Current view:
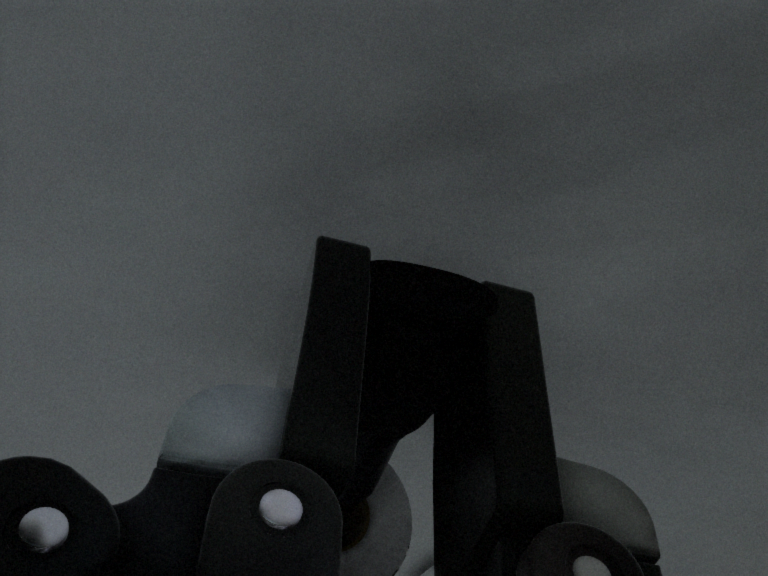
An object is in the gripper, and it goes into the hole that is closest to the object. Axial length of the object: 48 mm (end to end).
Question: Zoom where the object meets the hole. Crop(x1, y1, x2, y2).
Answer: crop(240, 246, 570, 576)
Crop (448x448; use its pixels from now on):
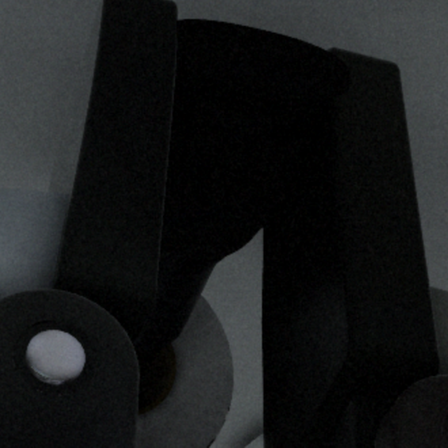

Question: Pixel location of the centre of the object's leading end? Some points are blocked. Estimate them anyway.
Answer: (141, 311)

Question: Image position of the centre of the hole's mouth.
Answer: (121, 361)

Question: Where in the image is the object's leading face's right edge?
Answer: (185, 315)

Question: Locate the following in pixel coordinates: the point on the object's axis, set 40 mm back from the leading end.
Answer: (234, 106)

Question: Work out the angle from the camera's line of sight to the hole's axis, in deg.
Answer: 24°

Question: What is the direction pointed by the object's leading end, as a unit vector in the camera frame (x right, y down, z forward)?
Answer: [-0.26, 0.65, 0.72]

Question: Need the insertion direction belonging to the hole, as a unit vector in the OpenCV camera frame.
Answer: [-0.29, 0.55, 0.79]

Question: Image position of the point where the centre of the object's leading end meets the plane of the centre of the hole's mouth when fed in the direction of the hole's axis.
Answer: (121, 341)

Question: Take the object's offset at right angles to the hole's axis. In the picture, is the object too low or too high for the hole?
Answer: It's too high in the picture.

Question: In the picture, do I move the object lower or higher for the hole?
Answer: Move it lower in the picture.

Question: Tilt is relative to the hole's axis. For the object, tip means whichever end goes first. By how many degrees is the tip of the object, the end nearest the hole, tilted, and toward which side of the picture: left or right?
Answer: 2° to the right

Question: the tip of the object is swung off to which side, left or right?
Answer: right

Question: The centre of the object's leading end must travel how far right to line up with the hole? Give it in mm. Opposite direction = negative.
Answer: 0

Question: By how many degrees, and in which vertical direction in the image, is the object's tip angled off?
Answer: 7° down

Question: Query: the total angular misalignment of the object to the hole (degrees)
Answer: 7°
